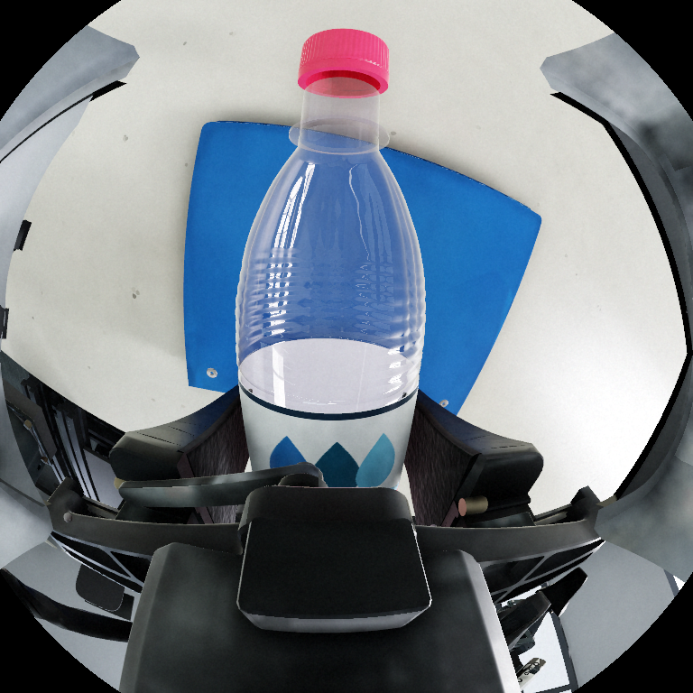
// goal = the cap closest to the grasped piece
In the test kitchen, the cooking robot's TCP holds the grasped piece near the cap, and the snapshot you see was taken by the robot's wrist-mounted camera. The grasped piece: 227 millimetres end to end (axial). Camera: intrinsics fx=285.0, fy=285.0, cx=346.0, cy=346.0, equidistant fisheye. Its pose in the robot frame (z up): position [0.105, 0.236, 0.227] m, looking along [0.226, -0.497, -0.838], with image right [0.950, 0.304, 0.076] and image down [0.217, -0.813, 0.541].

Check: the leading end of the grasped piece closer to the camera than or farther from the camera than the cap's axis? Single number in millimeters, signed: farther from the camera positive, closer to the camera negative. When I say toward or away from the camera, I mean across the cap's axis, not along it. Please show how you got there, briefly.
Leading end at (341, 96), cap at (342, 84)
Gap along the axis ≈ 7.0 mm
Pushed straight in, it lands at (343, 79)
Its miss has a component of 4.9 px closer to the camera
Scale that way ≈ 1.02 px/mm
Offset = 4.9 / 1.02 = 4.8 mm
Answer: -4.8
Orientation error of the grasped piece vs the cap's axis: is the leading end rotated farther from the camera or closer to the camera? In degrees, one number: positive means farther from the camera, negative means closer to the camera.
11
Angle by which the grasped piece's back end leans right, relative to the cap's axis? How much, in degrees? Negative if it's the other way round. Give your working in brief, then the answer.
Leading end at (341, 96)
50 mm back along its center line: (333, 233)
If it were straight, that would be at (332, 233)
The difference has a component of 0.7 px right
At about 3.03 px/mm, that's 0.7 / 3.03 = 0.2 mm
Its back end leans asin(0.2 / 50) = 0° that way
Answer: 0
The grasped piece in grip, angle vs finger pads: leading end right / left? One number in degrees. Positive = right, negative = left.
0
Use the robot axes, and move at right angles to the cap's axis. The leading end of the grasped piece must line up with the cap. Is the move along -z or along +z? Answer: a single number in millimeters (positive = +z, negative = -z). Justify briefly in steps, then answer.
Move right ≈ 0.1 mm, along [0.97, 0.24, 0.04]
Move farther from the camera ≈ 4.8 mm, along [0.05, -0.04, -1.00]
z: 0.1 × 0.04 + 4.8 × -1.0 = -4.8 mm
Answer: -4.8
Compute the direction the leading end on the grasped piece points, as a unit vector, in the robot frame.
[-0.23, 0.94, -0.24]
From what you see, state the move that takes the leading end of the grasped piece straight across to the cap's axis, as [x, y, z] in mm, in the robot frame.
[0.3, -0.2, -4.8]
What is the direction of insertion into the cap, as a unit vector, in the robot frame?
[-0.24, 0.97, -0.05]
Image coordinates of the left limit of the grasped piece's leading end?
(303, 95)
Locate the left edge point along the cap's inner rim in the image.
(305, 83)
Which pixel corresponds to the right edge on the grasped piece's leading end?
(379, 99)
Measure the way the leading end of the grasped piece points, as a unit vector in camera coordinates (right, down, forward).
[0.05, -0.95, -0.32]
